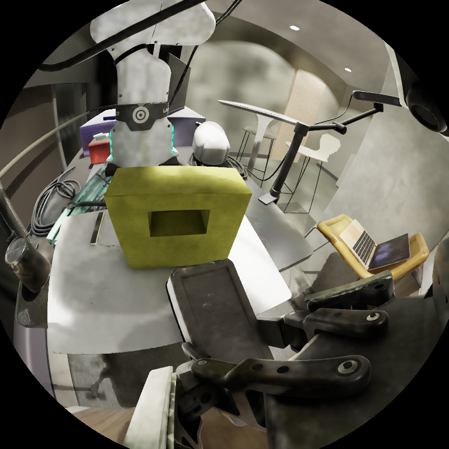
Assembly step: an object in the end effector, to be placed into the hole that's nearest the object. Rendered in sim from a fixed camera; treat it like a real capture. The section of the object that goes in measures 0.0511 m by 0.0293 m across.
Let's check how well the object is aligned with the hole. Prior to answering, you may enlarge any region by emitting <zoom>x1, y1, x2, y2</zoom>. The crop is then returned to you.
<zoom>70, 170, 310, 410</zoom>
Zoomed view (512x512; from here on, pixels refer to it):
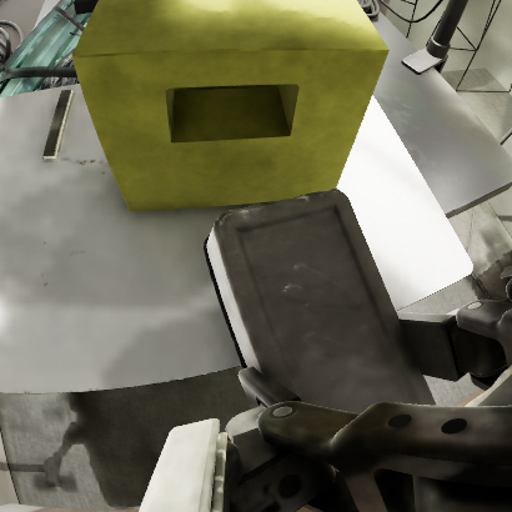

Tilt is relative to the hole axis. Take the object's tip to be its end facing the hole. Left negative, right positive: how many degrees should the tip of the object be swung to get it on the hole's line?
8°

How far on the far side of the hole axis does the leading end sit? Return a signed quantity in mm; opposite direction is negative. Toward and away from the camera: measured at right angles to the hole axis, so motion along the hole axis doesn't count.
+14

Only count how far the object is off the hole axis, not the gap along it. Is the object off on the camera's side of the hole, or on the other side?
the other side

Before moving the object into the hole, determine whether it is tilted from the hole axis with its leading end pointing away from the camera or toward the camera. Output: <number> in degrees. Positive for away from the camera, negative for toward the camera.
-14

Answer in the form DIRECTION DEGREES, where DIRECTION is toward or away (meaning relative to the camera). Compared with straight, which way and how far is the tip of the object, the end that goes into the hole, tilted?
toward 14

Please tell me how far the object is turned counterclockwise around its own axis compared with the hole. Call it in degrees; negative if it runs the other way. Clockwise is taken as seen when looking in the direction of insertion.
-8

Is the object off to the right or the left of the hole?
It's off to the right.

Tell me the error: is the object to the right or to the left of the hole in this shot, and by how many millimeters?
To the right, 8 millimeters

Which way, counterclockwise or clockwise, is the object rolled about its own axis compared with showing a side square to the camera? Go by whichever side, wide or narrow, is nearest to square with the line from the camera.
Clockwise
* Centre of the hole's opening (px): (231, 114)
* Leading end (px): (269, 210)
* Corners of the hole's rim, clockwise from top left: (162, 88), (300, 83), (290, 136), (171, 143)
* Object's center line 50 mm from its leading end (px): (318, 340)
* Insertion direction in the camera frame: [-0.26, -0.71, 0.65]
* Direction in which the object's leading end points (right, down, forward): [-0.36, -0.83, 0.42]
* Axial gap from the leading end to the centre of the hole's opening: 37 mm
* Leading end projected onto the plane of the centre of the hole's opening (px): (255, 134)
